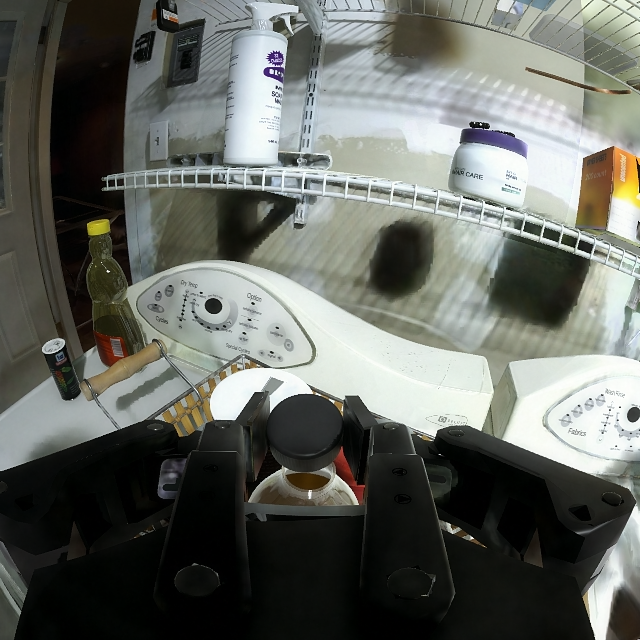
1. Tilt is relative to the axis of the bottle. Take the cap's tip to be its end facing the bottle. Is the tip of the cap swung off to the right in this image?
Yes.
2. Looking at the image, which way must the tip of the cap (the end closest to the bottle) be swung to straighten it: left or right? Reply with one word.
left
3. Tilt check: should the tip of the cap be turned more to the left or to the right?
left
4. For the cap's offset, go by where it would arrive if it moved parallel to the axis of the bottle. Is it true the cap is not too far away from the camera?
Yes
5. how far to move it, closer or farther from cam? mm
farther, 4.6 mm
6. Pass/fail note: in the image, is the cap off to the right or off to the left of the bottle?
Off to the left
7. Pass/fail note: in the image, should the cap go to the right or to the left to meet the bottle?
To the right
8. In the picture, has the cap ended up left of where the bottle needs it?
Yes
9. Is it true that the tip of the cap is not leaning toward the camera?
Yes
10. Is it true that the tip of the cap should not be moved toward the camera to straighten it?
No
